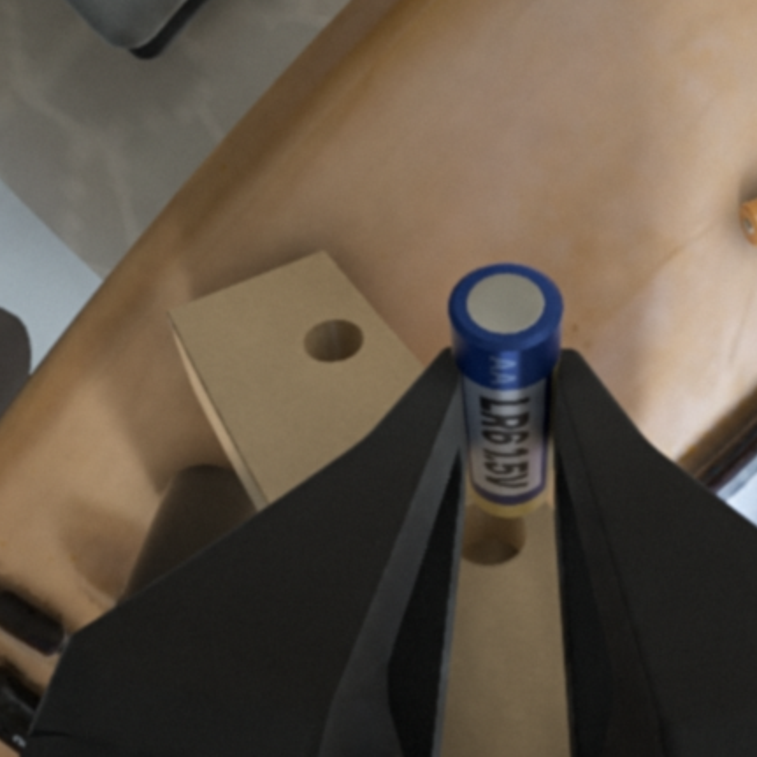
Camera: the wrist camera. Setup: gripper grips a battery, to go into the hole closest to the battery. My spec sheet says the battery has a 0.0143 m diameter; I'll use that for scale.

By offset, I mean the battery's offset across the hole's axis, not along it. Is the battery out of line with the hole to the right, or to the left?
right

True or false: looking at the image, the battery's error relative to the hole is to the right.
True

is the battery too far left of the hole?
no

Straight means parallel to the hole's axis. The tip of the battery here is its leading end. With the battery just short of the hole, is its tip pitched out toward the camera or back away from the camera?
Back away from the camera

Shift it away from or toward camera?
Away

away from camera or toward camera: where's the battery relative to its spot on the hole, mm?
toward camera, 2.1 mm
